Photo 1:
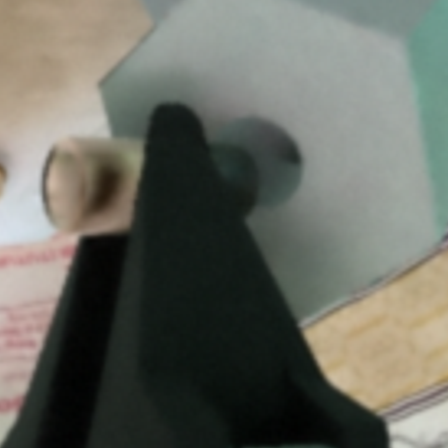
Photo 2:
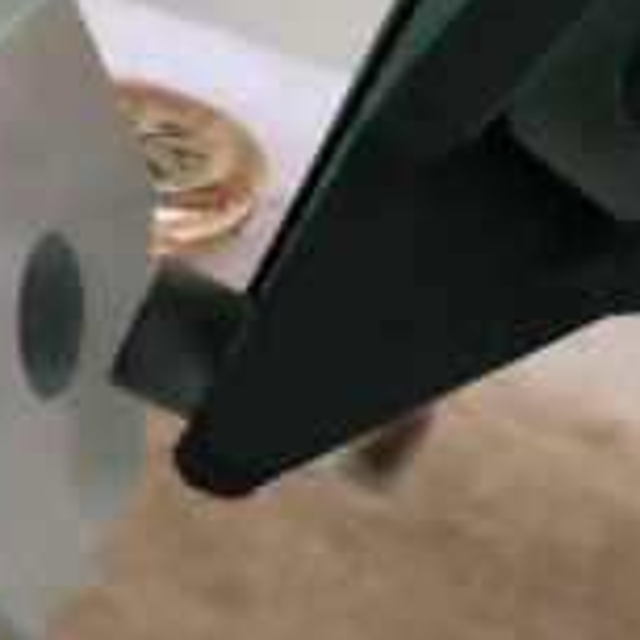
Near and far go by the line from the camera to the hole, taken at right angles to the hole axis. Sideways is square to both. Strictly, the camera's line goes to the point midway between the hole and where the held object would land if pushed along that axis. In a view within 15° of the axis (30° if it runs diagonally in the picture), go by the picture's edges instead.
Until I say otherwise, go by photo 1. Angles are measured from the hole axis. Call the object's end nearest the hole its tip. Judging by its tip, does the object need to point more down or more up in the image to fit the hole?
up
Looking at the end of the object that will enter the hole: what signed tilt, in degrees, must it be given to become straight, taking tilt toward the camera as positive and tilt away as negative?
-4°
